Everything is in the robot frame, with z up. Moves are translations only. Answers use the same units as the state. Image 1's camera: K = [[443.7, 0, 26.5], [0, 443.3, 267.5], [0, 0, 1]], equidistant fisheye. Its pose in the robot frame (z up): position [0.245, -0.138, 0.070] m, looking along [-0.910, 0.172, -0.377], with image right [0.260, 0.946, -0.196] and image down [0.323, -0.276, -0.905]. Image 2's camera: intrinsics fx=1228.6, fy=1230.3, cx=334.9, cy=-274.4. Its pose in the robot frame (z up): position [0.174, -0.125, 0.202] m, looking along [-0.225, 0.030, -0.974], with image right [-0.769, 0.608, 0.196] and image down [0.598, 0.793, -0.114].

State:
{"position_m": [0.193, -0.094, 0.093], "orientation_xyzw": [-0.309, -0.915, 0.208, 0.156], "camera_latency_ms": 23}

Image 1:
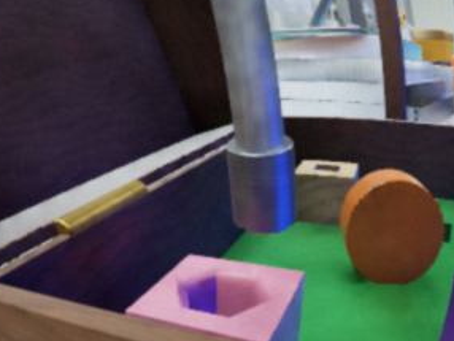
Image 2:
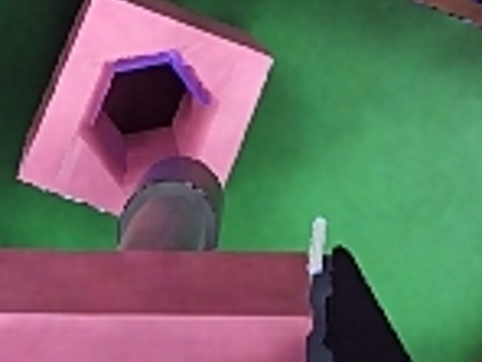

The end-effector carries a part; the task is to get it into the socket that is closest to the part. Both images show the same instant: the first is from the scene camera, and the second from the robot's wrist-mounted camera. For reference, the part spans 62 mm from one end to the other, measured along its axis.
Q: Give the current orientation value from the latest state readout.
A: [-0.309, -0.915, 0.208, 0.156]
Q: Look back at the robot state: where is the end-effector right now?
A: [0.193, -0.094, 0.093]
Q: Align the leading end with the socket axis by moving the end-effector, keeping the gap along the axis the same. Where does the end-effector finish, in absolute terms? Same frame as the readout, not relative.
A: [0.190, -0.102, 0.093]
